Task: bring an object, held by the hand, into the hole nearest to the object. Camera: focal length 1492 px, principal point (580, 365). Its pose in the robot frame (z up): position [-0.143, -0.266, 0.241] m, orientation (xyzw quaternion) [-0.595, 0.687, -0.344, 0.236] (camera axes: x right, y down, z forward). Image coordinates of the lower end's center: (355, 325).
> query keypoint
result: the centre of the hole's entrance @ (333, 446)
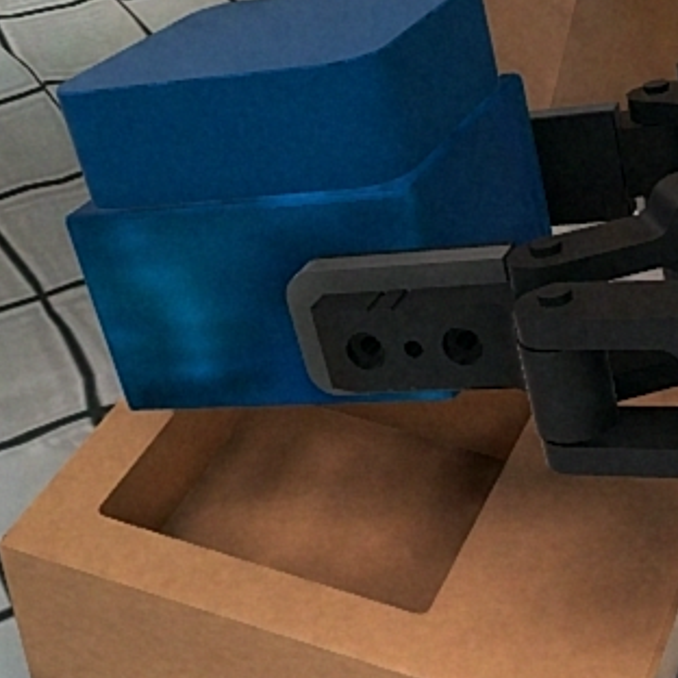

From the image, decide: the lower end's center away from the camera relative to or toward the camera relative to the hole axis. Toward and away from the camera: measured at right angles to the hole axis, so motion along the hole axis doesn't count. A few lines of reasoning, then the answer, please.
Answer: Lower end at (355, 325), hole at (333, 446)
Gap along the axis ≈ 22.7 mm
Pushed straight in, it lands at (356, 413)
Its miss has a component of 32.3 px away from the camera
Scale that way ≈ 3.51 px/mm
Offset = 32.3 / 3.51 = 9.2 mm
So: Away
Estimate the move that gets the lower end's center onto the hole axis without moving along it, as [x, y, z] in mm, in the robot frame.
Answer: [-9.0, 5.0, 0.0]
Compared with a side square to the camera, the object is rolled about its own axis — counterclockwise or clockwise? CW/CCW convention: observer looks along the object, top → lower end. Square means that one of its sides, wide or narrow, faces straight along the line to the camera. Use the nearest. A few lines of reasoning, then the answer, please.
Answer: Across its lower end, its midline runs from (208, 333) to (512, 317)
Square to the camera, that would run from (188, 367) to (516, 284)
So it's rolled about 28° clockwise
So: Clockwise
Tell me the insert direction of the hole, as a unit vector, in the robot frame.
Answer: [0.00, 0.00, -1.00]
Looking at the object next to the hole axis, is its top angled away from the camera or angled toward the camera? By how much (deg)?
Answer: 17° away
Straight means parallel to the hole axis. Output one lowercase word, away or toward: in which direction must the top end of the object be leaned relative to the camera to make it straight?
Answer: toward
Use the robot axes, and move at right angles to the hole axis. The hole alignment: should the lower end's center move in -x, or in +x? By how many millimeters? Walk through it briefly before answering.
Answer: Move right ≈ -4.6 mm, along [-0.05, -1.00, 0.00]
Move away from the camera ≈ -9.2 mm, along [1.00, -0.05, 0.00]
x: -4.6 × -0.05 + -9.2 × 1.0 = -9.0 mm
So: 9.0 mm -x
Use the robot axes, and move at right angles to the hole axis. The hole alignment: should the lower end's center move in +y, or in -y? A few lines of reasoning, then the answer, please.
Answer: Move right ≈ -4.6 mm, along [-0.05, -1.00, 0.00]
Move away from the camera ≈ -9.2 mm, along [1.00, -0.05, 0.00]
y: -4.6 × -1.0 + -9.2 × -0.05 = 5.1 mm
So: +y
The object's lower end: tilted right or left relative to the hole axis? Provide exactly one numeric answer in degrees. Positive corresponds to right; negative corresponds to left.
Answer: 13
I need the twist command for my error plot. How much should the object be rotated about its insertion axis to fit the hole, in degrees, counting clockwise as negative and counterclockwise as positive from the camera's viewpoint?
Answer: -4°
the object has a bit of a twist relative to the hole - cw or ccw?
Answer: ccw
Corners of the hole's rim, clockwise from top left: (258, 307), (545, 387), (425, 616), (94, 513)
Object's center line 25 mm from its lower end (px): (322, 201)
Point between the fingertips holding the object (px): (392, 243)
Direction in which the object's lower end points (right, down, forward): [0.17, 0.89, 0.43]
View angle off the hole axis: 46°
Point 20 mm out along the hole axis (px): (331, 369)
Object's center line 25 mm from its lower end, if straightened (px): (353, 217)
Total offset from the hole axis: 10.3 mm
